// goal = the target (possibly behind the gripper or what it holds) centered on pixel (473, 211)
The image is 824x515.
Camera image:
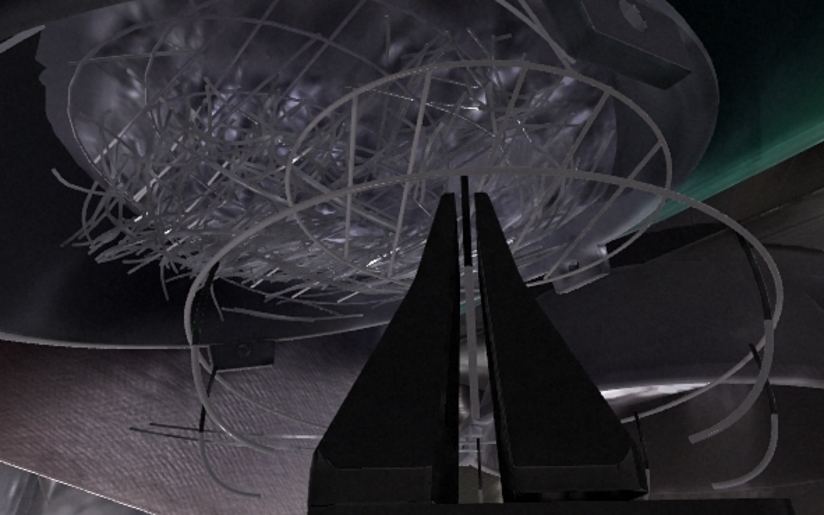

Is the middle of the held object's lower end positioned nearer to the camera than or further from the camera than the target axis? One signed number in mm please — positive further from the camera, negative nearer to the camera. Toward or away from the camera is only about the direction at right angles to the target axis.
12.9

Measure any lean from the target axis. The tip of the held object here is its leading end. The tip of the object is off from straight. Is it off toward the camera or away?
away

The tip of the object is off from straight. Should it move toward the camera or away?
toward

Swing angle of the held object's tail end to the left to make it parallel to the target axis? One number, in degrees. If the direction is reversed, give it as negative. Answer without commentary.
1
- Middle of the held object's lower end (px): (473, 357)
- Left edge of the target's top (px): (291, 216)
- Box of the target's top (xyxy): [286, 63, 671, 291]
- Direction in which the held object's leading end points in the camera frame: [0.00, -0.80, 0.60]
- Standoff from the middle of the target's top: 71.6 mm
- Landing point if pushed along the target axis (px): (470, 225)
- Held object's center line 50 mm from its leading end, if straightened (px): (475, 475)
